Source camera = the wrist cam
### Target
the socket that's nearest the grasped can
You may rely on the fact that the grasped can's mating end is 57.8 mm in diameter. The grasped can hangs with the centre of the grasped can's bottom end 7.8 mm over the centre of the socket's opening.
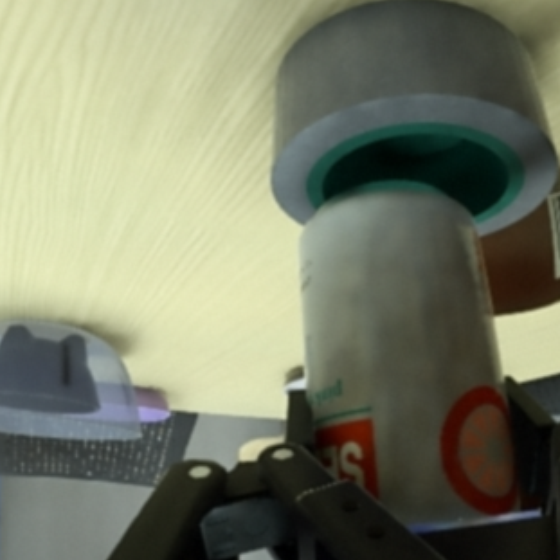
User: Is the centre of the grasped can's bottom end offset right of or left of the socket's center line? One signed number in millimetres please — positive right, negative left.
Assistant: -11
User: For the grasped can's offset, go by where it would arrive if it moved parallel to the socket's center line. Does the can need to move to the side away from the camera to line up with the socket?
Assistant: No
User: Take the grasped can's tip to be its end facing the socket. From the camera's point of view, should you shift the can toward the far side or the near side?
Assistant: The near side
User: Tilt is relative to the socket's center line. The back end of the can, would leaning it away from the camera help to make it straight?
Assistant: Yes
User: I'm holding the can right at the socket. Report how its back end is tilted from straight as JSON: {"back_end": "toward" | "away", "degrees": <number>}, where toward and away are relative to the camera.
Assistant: {"back_end": "toward", "degrees": 2}
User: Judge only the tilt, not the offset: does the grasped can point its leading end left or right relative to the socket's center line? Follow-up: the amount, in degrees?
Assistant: Left, 4 deg
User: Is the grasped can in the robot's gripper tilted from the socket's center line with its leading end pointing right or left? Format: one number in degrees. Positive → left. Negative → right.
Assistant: 4
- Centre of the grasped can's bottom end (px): (383, 218)
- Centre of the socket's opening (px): (416, 189)
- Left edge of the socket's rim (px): (323, 196)
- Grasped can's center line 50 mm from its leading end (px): (402, 367)
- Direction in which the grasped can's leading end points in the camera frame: [-0.06, -0.95, 0.30]
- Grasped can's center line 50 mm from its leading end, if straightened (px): (391, 369)
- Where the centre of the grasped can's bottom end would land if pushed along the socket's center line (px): (382, 198)
